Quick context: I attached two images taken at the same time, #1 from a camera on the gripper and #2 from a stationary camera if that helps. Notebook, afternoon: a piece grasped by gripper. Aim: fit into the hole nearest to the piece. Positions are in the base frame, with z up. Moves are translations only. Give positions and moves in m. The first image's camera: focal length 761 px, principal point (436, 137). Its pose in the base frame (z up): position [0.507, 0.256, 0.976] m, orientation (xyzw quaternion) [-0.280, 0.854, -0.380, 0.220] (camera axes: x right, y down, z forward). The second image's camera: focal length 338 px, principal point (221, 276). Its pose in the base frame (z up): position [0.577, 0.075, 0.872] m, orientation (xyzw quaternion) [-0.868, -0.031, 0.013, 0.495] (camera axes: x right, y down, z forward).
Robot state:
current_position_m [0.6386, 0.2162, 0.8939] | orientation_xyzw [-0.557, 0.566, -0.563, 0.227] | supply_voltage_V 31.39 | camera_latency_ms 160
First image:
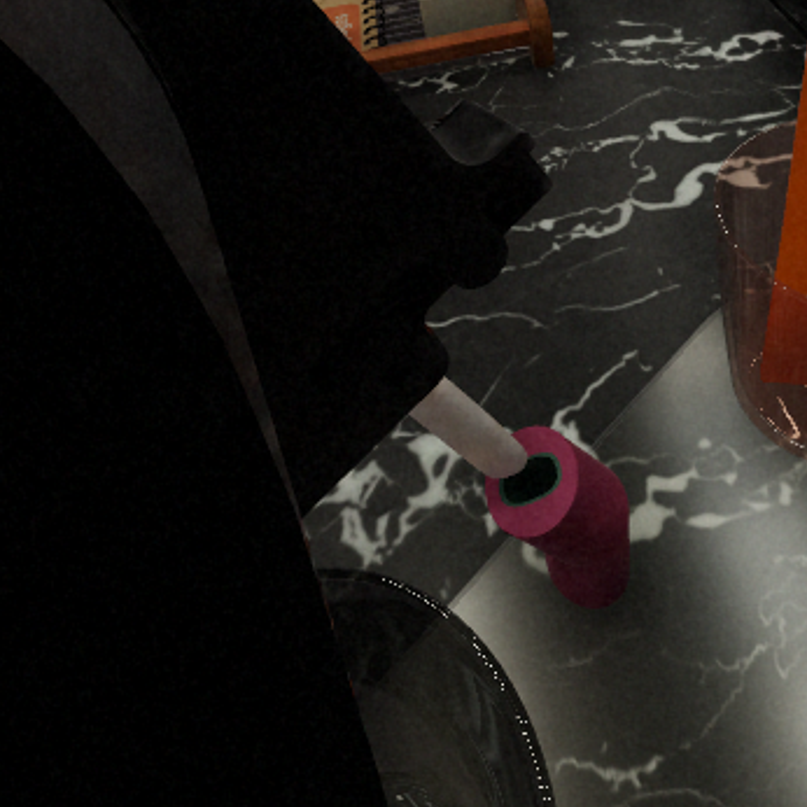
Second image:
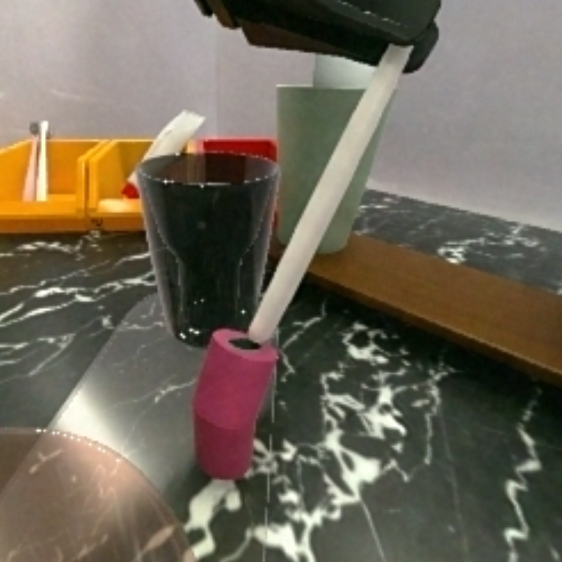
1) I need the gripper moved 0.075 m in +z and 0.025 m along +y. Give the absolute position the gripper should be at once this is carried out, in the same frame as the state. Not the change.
[0.6386, 0.2412, 0.9689]
